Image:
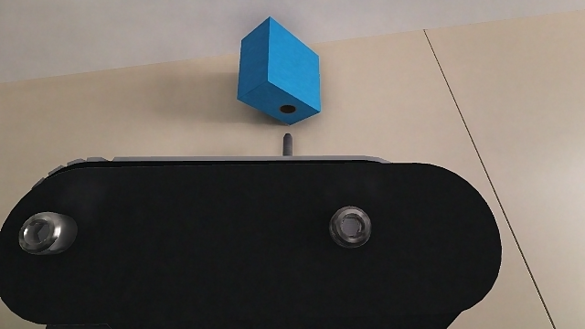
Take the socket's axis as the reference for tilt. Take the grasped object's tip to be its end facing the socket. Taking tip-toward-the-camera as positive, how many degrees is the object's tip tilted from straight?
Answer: -13 degrees
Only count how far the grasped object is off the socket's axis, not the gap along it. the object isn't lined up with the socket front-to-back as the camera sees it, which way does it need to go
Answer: forward, toward the camera
